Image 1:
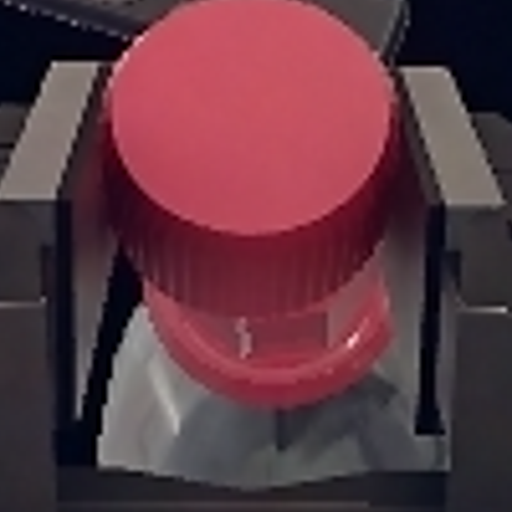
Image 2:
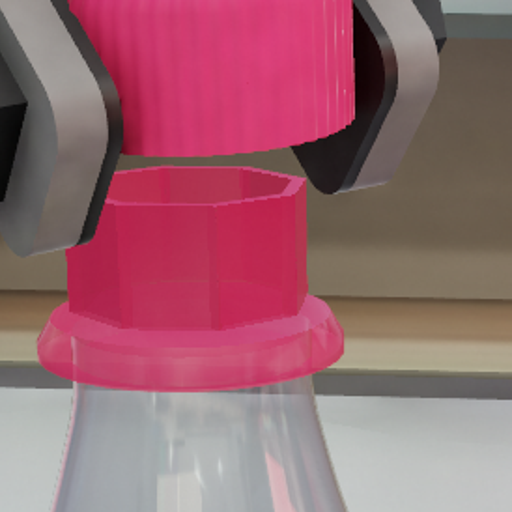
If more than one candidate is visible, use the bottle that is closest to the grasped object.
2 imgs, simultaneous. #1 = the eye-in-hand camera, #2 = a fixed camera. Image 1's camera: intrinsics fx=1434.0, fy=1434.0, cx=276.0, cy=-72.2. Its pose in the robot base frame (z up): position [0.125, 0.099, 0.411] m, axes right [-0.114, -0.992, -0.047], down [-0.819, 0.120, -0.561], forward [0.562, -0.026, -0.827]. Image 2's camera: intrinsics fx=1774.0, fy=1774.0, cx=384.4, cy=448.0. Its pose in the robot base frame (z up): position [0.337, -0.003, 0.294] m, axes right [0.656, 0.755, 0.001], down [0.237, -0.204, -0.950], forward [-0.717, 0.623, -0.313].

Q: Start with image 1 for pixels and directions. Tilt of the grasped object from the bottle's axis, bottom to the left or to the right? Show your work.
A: Bottom at (249, 183)
10 mm back along its center line: (249, 136)
If it were straight, that would be at (242, 142)
The difference has a component of 7.8 px to the right
At about 9.94 px/mm, that's 7.8 / 9.94 = 0.8 mm
Its tail end leans asin(0.8 / 10) = 5° that way, so its bottom points to the left
Answer: Left
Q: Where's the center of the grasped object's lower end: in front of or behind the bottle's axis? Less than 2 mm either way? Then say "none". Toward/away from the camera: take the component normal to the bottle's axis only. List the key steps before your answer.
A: Image 1: bottom at (249, 183), bottle at (269, 214)
Image 2: bottom at (204, 119), bottle at (186, 184)
Let g be the gap along the axis, d the offset away from image 1's camera, and s the offset to the right in image 1
s ≈ -1.7 mm
In image 1 it looks 3.5 mm out along the axis: 0.39 g + 0.92 d + 0.01 s = 3.5
In image 2 it looks 6.5 mm out along the axis: 0.99 g - 0.14 d - 0.1 s = 6.5
Solving: g = 6.5 mm, d = 1.0 mm
Answer: none
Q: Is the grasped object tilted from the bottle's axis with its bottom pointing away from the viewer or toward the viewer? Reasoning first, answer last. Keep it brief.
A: Bottom at (249, 183)
10 mm back along its center line: (249, 136)
If it were straight, that would be at (242, 142)
The difference has a component of 4.7 px away from the viewer
At about 9.01 px/mm, that's 4.7 / 9.01 = 0.5 mm
Its tail end leans asin(0.5 / 10) = 3° that way, so its bottom points toward the viewer
Answer: Toward
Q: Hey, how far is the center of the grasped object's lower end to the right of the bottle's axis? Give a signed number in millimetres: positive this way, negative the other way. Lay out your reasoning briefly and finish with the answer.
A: Bottom at (249, 183), bottle at (269, 214)
Gap along the axis ≈ 6.6 mm
Pushed straight on, it lands at (252, 208)
Its miss has a component of 15.4 px to the left
Scale that way ≈ 9.1 px/mm
Offset = 15.4 / 9.1 = 1.7 mm
Answer: -1.7
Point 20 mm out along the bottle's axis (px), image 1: (258, 134)
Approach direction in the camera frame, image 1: [0.05, 0.56, 0.83]
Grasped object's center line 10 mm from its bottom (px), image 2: (197, 18)
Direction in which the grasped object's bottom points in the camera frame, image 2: [0.02, 0.92, 0.40]
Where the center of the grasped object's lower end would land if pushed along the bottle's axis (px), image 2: (206, 184)
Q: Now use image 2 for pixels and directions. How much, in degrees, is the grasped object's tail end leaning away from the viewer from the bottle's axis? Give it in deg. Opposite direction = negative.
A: -5
